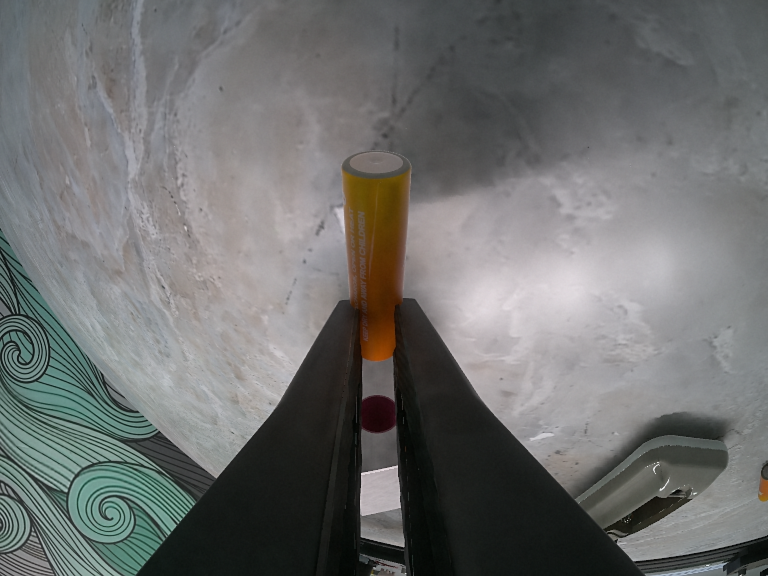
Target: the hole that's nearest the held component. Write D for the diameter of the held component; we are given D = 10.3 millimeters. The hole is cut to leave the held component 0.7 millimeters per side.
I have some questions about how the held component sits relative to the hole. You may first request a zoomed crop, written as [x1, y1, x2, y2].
[190, 150, 530, 490]
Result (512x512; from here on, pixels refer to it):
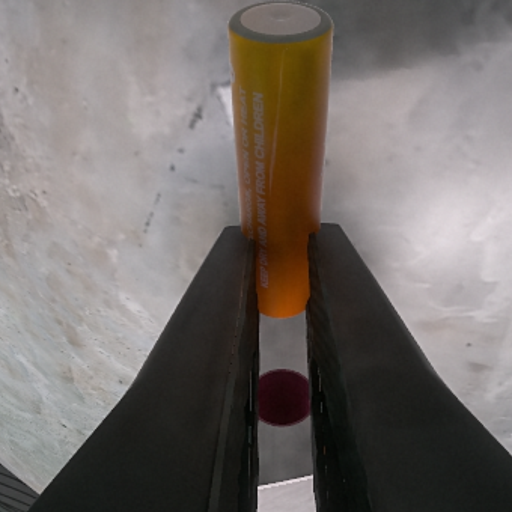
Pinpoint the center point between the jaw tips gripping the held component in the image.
(281, 271)
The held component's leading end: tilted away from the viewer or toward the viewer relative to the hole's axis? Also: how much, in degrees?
4 degrees away
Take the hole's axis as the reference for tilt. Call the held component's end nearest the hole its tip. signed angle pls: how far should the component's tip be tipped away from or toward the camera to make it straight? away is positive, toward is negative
-4°
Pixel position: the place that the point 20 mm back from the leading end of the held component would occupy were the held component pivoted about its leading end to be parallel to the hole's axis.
(278, 191)
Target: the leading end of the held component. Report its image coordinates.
(280, 296)
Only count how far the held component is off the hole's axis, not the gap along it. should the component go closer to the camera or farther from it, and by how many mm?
closer to the camera, 2.3 mm
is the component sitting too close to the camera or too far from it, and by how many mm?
too far from the camera, 2.3 mm
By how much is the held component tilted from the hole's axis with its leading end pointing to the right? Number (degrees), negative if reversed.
0
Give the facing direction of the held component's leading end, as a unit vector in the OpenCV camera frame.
[-0.01, 0.72, 0.69]
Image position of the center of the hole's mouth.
(281, 397)
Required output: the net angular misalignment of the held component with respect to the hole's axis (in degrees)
5
